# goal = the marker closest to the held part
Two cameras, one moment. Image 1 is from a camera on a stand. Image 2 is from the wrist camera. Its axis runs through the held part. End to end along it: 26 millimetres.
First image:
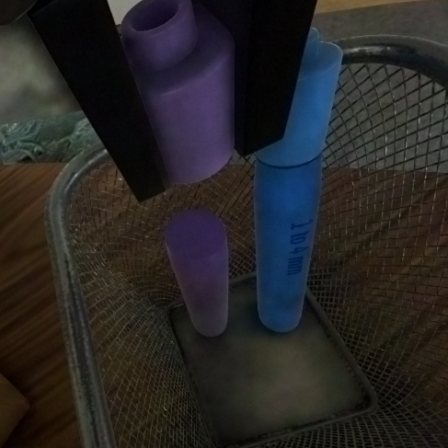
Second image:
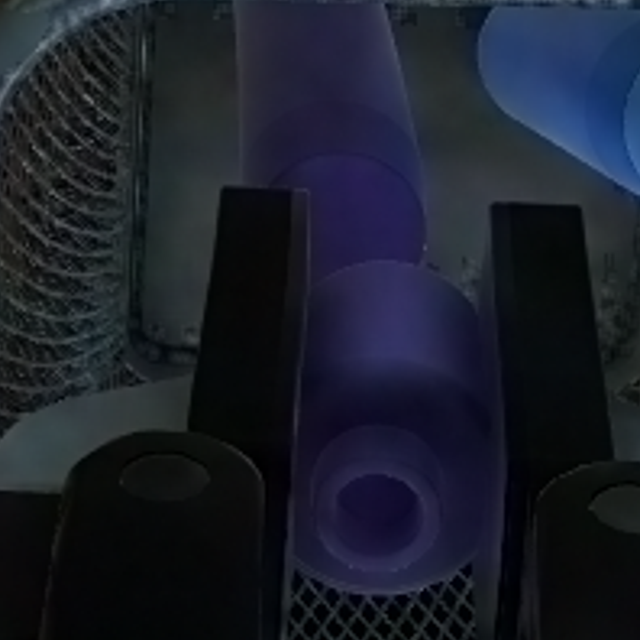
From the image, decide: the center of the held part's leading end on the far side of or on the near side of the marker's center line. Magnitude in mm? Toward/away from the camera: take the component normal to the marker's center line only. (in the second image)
near side, 1.1 mm

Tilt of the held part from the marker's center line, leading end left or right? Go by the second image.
right
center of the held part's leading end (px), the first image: (189, 150)
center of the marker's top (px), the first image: (194, 233)
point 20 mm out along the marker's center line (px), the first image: (188, 186)
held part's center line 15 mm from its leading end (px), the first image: (173, 85)
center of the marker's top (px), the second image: (338, 237)
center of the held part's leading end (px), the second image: (385, 352)
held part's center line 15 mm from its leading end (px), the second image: (382, 441)
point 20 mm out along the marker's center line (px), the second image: (355, 328)
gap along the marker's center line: 28.2 mm
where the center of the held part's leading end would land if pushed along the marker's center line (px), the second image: (357, 220)
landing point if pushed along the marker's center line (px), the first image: (197, 226)
